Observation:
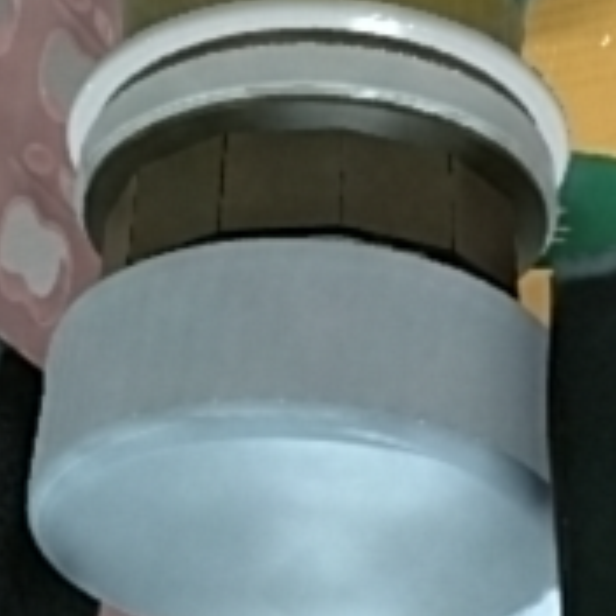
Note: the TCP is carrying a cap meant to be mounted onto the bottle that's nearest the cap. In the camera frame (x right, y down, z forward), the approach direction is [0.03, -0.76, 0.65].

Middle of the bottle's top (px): (311, 331)
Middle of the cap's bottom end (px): (310, 382)
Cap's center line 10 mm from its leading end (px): (300, 513)
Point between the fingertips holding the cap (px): (315, 315)
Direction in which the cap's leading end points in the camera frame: [0.05, -0.70, 0.71]
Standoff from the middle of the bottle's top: 5 mm
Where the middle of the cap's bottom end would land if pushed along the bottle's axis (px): (312, 321)
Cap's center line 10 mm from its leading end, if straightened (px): (304, 518)
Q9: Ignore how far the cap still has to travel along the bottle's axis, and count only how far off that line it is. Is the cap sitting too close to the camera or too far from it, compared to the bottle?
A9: Too close
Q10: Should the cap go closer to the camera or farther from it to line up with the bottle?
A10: Farther
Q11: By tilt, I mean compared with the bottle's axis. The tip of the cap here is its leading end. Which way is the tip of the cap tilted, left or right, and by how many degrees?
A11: Right, 1.7 degrees
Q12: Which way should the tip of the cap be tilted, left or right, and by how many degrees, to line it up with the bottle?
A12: Left, 1.7 degrees
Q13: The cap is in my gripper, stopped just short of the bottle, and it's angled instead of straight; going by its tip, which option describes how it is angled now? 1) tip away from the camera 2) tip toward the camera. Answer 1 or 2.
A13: 1
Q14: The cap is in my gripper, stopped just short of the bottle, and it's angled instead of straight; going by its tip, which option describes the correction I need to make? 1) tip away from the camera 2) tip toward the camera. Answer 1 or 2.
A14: 2
